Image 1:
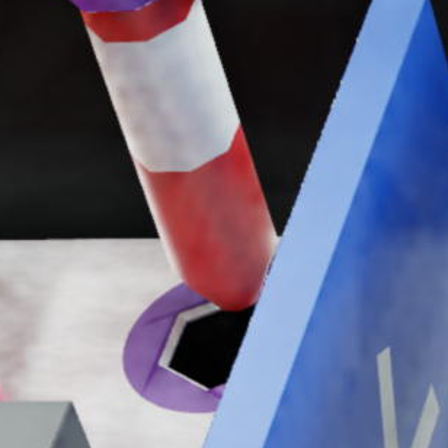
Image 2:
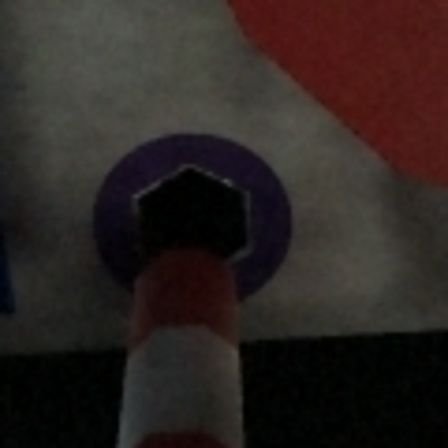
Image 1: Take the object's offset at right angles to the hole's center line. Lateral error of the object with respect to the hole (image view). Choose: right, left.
Right

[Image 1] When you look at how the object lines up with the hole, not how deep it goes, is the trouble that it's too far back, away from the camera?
Yes

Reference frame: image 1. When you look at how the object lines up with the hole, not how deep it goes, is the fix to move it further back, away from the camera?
No

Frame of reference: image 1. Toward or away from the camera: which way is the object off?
Away from the camera
